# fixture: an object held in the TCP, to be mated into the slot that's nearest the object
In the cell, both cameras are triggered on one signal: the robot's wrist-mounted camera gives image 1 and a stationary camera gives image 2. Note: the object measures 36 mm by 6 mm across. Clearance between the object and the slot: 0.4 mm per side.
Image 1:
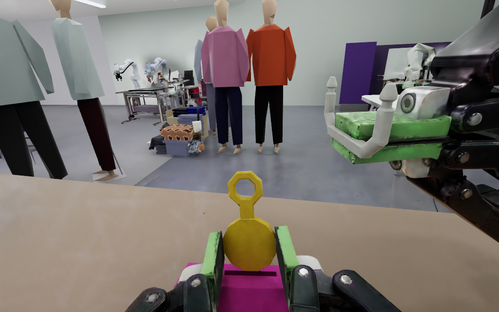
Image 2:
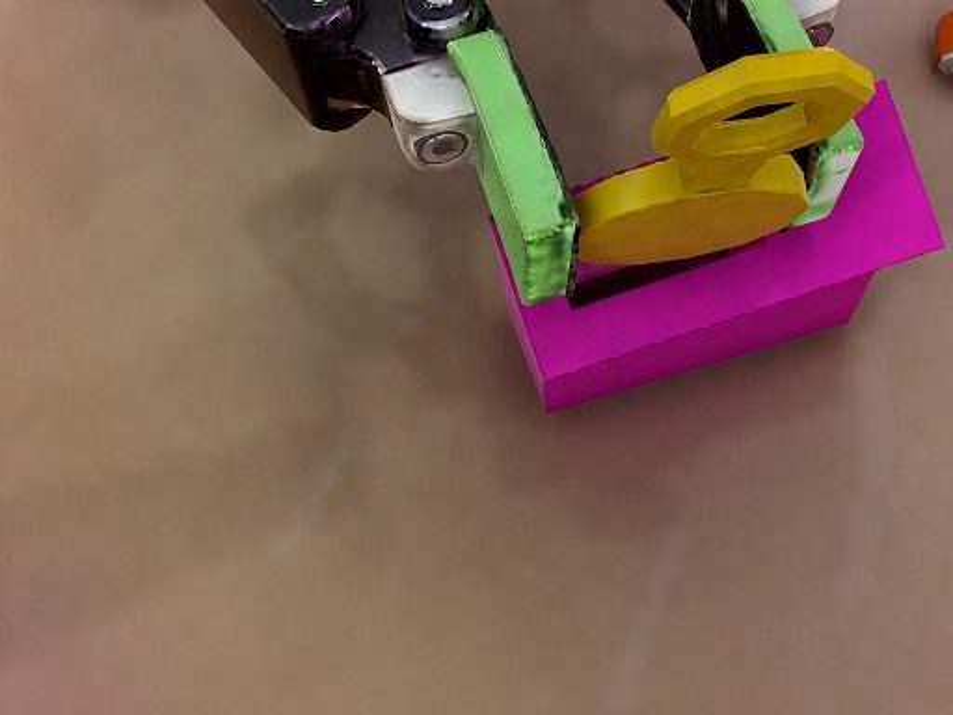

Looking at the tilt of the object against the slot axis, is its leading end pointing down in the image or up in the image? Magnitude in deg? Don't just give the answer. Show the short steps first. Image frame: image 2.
Leading end at [657, 245]
50 mm back along its center line: [742, 132]
If it were straight, that would be at [710, 186]
The difference has a component of 53.8 px up in the image
At about 8.18 px/mm, that's 53.8 / 8.18 = 6.6 mm
Its tail end leans asin(6.6 / 50) = 8° that way, so its leading end points down in the image
=> down, 8°
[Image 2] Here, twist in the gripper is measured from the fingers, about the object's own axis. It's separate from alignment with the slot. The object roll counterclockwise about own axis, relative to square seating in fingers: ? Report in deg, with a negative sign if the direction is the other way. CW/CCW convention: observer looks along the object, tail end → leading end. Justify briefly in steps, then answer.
Across its leading end, its midline runs from [655, 228] to [660, 262]
Square in the fingers, that would run from [652, 229] to [663, 261]
So it's rolled about 10° clockwise
=> -10
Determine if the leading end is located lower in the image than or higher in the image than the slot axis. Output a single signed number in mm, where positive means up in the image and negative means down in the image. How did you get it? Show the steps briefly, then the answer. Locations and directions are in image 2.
Leading end at [657, 245], slot at [662, 259]
Gap along the axis ≈ 4.1 mm
Pushed straight in, it lands at [654, 248]
Its miss has a component of 10.8 px up in the image
Scale that way ≈ 5.58 px/mm
Offset = 10.8 / 5.58 = 1.9 mm
=> 1.9
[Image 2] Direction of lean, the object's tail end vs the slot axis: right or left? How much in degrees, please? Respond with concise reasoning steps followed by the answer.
Leading end at [657, 245]
50 mm back along its center line: [742, 132]
If it were straight, that would be at [710, 186]
The difference has a component of 33.6 px right
At about 8.35 px/mm, that's 33.6 / 8.35 = 4.0 mm
Its tail end leans asin(4.0 / 50) = 5° that way, so its leading end points left
=> right, 5°
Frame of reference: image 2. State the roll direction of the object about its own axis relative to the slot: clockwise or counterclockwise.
clockwise
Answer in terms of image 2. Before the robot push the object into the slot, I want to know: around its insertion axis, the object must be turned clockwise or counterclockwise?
Counterclockwise
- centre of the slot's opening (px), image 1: [250, 273]
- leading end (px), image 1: [251, 268]
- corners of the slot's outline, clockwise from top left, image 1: [224, 270], [276, 271], [277, 276], [223, 274]
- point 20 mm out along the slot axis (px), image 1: [251, 244]
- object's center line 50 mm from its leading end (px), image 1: [245, 197]
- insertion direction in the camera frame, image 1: [-0.04, 1.00, -0.04]
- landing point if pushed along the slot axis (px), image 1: [251, 274]
